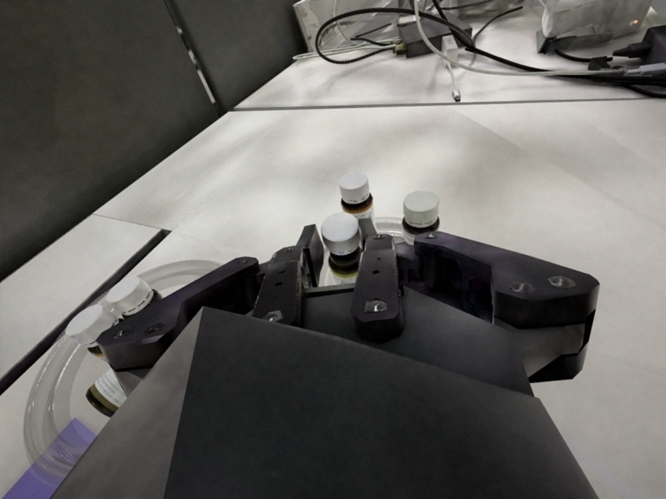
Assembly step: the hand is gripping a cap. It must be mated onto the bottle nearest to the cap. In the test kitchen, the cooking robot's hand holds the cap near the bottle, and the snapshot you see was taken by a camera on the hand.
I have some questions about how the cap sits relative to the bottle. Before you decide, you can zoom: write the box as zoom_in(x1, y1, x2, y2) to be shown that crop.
zoom_in(280, 210, 380, 310)
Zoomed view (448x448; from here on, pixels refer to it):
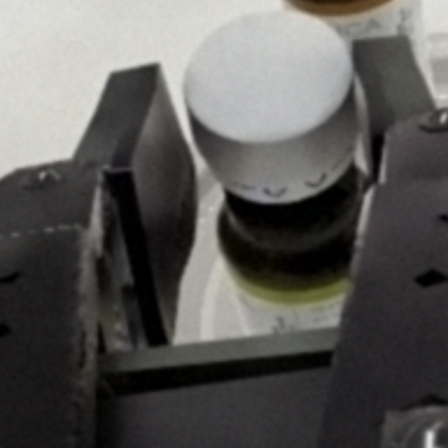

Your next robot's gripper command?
Tilt the cap's top 9° farther from the camera, pivoting on its bottom. Then guide it straight on.

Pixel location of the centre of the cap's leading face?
(280, 138)

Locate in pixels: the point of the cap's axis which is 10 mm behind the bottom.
(270, 90)

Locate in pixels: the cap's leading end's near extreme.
(295, 201)

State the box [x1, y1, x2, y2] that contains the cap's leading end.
[202, 76, 359, 204]

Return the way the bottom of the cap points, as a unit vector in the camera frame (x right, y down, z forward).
[0.15, 0.57, 0.81]

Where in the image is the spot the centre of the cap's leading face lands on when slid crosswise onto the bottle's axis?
(279, 137)

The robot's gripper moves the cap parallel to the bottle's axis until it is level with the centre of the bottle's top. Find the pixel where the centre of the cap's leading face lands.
(288, 172)
